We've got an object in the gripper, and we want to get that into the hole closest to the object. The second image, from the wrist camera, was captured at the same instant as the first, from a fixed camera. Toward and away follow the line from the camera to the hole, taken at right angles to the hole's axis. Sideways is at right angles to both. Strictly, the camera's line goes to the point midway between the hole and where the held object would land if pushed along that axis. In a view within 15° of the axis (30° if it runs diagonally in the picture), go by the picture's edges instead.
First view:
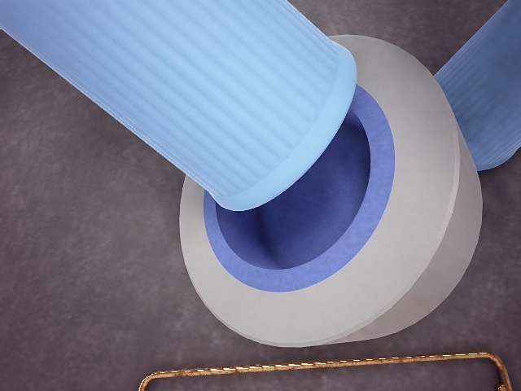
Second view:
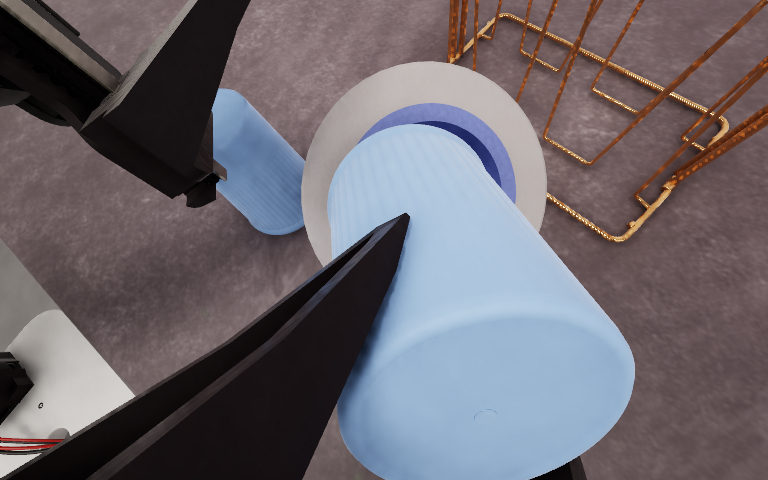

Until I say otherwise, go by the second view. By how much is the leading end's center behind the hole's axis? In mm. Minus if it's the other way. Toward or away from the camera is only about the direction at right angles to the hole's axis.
-15.7
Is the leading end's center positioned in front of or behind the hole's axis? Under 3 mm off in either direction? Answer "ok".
in front
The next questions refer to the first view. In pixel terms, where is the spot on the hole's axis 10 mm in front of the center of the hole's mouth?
[267, 169]
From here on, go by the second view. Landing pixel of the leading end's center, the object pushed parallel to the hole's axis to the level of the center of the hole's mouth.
[402, 208]
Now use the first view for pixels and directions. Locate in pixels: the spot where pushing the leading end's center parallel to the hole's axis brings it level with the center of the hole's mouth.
[293, 140]
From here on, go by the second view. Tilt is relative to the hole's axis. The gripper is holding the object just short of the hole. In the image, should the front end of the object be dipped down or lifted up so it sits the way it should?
down
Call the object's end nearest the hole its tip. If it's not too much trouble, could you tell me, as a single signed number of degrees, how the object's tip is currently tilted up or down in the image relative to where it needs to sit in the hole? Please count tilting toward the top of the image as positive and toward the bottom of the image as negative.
+18°
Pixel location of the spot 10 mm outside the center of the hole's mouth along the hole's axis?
[438, 200]
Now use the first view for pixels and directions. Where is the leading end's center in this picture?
[275, 127]
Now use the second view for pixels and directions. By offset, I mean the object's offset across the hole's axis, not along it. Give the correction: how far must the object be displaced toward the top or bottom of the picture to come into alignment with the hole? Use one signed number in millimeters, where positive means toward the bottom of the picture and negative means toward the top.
-7.2 mm
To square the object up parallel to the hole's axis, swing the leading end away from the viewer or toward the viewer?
toward
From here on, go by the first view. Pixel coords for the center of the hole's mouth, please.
[280, 176]
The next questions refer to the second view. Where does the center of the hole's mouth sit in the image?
[432, 199]
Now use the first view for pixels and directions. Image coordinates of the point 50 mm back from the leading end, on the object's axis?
[174, 42]
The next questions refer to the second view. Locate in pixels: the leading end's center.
[409, 209]
